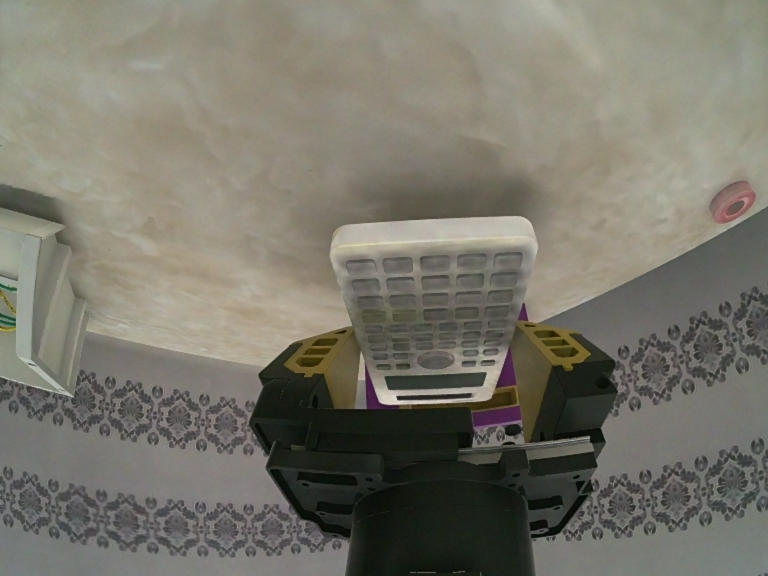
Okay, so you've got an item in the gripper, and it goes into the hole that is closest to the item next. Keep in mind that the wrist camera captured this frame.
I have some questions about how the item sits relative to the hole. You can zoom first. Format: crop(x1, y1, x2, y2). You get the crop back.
crop(280, 200, 570, 490)
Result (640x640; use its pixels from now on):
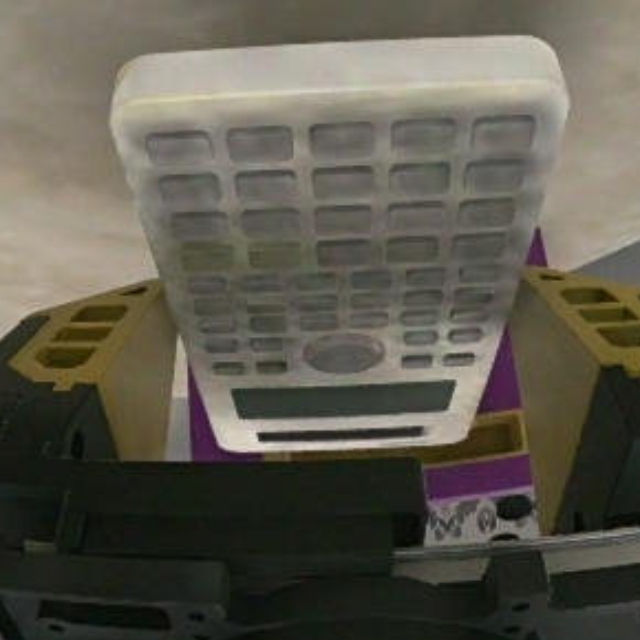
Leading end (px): (342, 433)
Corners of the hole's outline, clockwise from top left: (285, 440), (518, 412), (524, 450), (288, 479)
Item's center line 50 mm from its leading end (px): (343, 368)
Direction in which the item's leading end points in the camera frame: [0.12, 0.60, 0.79]
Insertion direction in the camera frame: [0.14, 0.44, 0.89]
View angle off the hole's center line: 10°
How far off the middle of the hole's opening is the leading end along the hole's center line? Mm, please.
Can't tell exactly when looking along the axis: probably 1 to 30 mm. A side view would help.
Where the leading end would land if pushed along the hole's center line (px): (342, 439)
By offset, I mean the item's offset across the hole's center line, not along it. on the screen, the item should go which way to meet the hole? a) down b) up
a
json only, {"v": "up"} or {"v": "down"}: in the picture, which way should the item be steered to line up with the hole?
{"v": "down"}
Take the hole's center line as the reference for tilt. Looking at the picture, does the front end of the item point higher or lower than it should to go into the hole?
lower
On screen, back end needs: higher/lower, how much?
Lower, 11°
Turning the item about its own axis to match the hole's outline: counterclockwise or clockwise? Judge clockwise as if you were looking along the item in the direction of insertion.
Counterclockwise
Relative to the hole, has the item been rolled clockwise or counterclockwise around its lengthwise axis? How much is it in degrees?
Clockwise, 4°
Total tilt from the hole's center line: 11°
